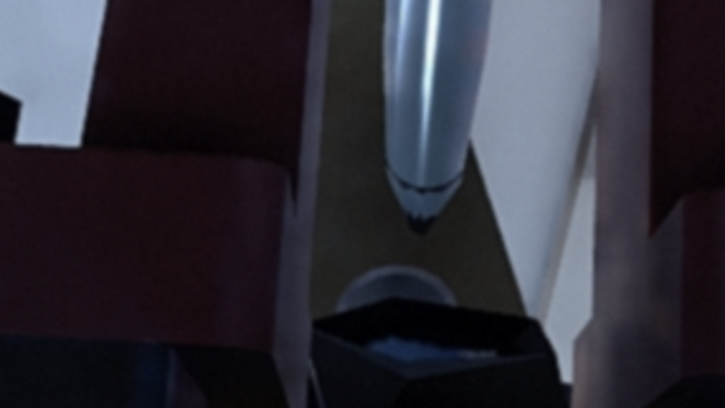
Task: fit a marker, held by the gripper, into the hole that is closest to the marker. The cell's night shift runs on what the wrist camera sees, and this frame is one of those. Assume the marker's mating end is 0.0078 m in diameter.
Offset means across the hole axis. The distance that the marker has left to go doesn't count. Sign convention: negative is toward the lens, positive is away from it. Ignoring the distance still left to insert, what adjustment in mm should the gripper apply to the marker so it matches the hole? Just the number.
-7.9

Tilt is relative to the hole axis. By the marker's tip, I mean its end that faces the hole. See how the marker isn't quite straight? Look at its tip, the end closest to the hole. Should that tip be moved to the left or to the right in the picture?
Right

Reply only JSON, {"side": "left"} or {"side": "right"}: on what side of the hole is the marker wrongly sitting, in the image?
{"side": "right"}
